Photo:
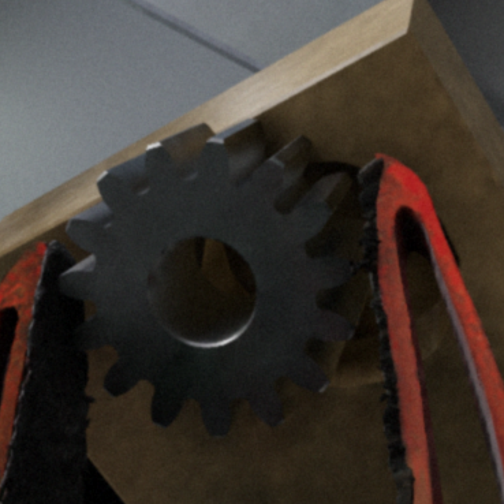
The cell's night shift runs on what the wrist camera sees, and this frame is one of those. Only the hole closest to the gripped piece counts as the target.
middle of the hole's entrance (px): [328, 280]
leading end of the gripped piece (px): [241, 250]
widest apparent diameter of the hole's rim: 262 px
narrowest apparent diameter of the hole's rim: 221 px
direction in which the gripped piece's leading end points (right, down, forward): [0.23, -0.18, 0.96]
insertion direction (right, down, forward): [0.21, -0.43, 0.88]
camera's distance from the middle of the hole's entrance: 17.1 cm
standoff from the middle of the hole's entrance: 6 mm
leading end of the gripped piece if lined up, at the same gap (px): [323, 297]
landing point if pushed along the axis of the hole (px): [247, 233]
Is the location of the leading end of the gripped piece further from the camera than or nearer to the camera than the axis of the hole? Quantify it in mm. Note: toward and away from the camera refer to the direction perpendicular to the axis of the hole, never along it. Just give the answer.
nearer, 4 mm
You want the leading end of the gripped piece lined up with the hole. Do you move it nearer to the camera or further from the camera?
further
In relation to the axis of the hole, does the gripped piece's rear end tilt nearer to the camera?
yes
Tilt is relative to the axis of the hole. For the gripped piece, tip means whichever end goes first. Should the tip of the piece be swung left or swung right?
It should be swung left.
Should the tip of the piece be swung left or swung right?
It should be swung left.
